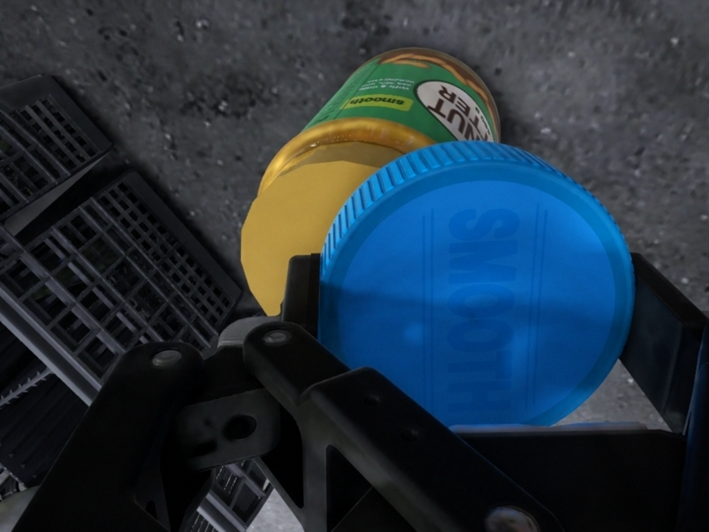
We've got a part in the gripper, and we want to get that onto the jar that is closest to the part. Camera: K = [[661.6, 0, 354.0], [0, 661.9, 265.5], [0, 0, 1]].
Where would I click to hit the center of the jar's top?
(348, 269)

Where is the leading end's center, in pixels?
(460, 282)

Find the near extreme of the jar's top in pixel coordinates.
(378, 166)

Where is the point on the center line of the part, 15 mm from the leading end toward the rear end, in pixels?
(472, 306)

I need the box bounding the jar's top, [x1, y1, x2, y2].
[240, 161, 464, 361]

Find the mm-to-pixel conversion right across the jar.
3.5

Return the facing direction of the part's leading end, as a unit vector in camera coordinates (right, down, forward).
[-0.03, -0.36, 0.93]

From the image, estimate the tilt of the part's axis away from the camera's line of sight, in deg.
24.9°

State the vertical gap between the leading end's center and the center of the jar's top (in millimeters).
14.1 mm

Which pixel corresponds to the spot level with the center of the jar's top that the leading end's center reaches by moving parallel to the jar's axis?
(465, 254)

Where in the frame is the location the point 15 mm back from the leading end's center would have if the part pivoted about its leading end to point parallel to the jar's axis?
(453, 315)

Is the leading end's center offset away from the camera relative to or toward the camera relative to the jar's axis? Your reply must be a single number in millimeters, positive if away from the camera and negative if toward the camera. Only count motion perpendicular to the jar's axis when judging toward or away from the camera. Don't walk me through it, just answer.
-17.2

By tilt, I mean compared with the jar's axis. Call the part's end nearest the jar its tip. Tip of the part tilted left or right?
Left

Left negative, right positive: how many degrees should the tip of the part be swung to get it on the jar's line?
12.3°

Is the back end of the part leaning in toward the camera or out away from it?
toward

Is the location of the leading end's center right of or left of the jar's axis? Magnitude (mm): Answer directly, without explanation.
right, 29.3 mm

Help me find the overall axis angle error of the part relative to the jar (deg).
18.4°

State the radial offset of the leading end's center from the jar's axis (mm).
33.9 mm
